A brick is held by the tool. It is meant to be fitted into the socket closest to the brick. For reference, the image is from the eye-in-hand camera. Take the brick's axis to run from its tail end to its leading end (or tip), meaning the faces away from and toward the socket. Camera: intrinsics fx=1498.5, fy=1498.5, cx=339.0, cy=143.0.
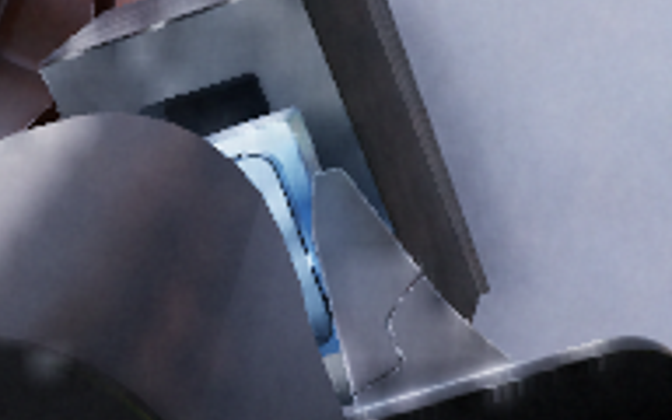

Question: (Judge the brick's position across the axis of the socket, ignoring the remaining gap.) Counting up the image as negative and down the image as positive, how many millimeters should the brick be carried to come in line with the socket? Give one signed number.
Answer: -2.1 mm
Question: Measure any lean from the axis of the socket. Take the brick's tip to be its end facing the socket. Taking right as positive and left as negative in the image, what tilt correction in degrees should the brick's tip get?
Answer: 5.0°
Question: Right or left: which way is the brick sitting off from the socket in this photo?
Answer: right
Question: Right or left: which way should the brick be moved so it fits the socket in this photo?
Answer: left
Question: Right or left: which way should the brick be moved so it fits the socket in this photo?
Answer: left
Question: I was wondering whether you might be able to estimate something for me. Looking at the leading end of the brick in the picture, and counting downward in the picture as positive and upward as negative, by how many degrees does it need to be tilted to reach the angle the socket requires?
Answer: -10.8°
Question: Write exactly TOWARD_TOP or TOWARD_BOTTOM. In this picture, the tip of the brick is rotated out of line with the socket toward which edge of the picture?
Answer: TOWARD_BOTTOM
